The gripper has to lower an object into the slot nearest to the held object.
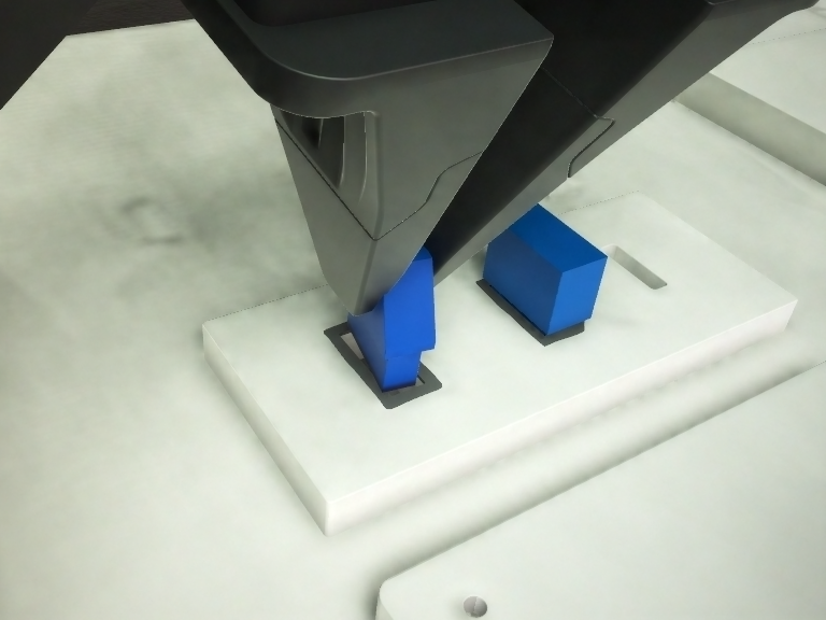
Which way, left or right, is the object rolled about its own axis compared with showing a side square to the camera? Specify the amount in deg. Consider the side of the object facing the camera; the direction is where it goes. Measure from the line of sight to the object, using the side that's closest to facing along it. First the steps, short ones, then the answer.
Across its leading end, its midline runs from (363, 357) to (396, 350)
Square to the camera, that would run from (362, 351) to (397, 356)
So it's rolled about 28° right
Final answer: right, 28°
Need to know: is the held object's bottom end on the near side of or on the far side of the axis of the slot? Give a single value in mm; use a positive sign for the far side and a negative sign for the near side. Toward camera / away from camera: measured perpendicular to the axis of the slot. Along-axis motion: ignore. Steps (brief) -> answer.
Leading end at (380, 353), slot at (380, 357)
Gap along the axis ≈ 1.2 mm
Pushed straight in, it lands at (379, 358)
Its miss has a component of 0.7 px to the near side
Scale that way ≈ 3.59 px/mm
Offset = 0.7 / 3.59 = 0.2 mm
Final answer: -0.2
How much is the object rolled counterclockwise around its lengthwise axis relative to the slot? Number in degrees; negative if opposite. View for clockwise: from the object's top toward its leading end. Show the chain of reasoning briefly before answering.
Across its leading end, its midline runs from (363, 357) to (396, 350)
Matched to the slot, that would run from (365, 359) to (395, 348)
So it's rolled about 9° clockwise
Final answer: -9
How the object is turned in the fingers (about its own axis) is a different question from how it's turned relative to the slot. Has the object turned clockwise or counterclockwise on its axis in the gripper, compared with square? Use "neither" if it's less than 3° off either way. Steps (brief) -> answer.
Across its leading end, its midline runs from (363, 357) to (396, 350)
Square in the fingers, that would run from (365, 359) to (394, 347)
So it's rolled about 12° clockwise
Final answer: clockwise
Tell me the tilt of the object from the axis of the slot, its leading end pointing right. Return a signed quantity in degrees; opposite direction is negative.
-2
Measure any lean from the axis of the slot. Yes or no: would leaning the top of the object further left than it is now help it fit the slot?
yes
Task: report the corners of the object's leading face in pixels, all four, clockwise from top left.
(346, 324), (378, 317), (415, 385), (382, 392)
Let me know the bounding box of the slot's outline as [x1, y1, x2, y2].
[337, 322, 426, 396]
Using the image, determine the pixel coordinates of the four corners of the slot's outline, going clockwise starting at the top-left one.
(337, 333), (371, 322), (426, 383), (391, 396)
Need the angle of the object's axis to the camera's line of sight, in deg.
45°
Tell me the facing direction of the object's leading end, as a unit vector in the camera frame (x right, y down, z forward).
[-0.13, 0.73, 0.67]
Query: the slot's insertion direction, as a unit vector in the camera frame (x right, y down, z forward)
[-0.09, 0.78, 0.62]
